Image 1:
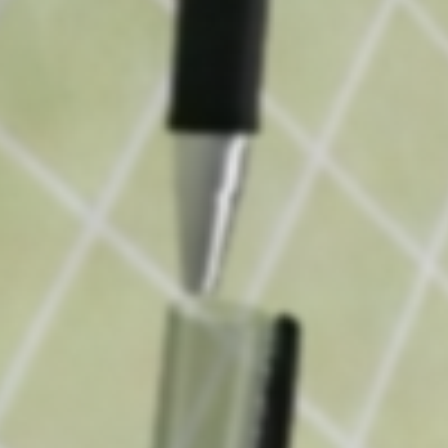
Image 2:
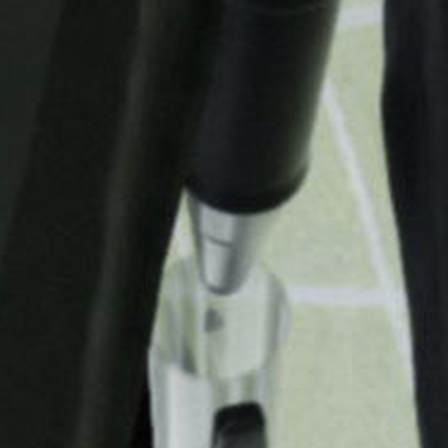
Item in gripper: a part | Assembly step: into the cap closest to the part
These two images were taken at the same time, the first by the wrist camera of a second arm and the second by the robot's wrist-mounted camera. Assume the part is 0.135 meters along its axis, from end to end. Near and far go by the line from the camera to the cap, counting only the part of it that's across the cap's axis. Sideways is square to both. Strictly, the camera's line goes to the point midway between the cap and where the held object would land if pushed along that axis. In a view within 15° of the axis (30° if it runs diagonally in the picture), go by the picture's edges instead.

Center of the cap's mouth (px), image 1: x=219, y=311
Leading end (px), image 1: x=198, y=293
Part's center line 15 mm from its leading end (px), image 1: x=211, y=137
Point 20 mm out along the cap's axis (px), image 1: x=246, y=102
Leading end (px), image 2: x=222, y=276
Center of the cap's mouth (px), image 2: x=218, y=314
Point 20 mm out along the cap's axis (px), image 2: x=219, y=165
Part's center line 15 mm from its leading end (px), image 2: x=240, y=159
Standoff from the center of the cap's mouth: 1 mm
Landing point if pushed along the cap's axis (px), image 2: x=222, y=286
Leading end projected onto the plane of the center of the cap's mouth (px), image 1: x=196, y=308
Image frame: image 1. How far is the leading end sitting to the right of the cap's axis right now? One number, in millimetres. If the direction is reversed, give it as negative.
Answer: -2
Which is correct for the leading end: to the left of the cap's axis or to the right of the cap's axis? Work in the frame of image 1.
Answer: Left
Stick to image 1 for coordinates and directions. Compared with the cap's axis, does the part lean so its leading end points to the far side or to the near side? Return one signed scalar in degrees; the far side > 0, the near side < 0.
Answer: -4
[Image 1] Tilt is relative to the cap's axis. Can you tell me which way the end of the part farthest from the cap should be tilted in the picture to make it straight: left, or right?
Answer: Right
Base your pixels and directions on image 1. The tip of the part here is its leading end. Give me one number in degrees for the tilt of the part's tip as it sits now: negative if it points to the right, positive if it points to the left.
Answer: -2°
